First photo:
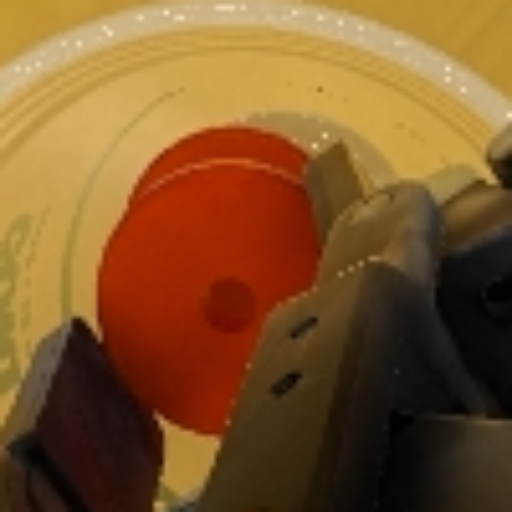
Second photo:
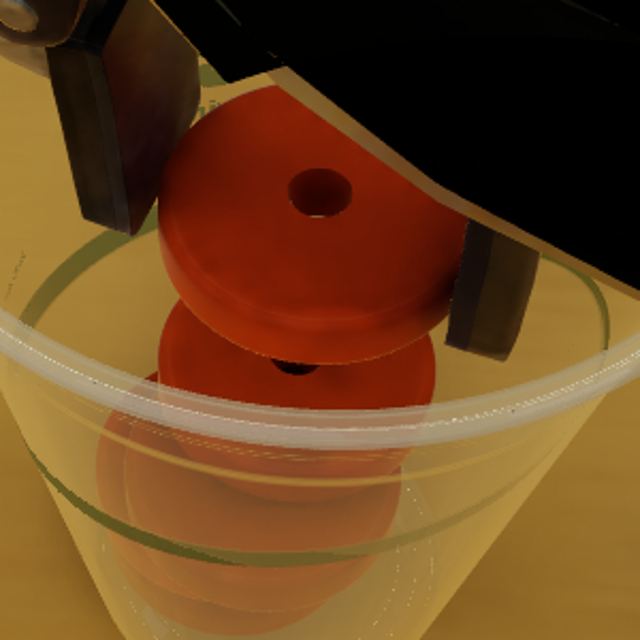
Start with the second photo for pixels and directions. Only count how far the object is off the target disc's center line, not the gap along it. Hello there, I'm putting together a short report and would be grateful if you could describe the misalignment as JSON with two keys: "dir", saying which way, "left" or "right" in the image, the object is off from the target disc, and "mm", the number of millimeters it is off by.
{"dir": "right", "mm": 0.8}
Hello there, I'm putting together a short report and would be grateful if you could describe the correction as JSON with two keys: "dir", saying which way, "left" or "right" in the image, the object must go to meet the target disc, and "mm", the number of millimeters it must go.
{"dir": "left", "mm": 0.8}
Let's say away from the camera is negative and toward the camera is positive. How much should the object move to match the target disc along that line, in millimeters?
-3.2 mm
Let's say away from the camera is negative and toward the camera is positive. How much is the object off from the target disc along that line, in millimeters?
+3.2 mm
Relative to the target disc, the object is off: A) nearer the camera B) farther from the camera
A
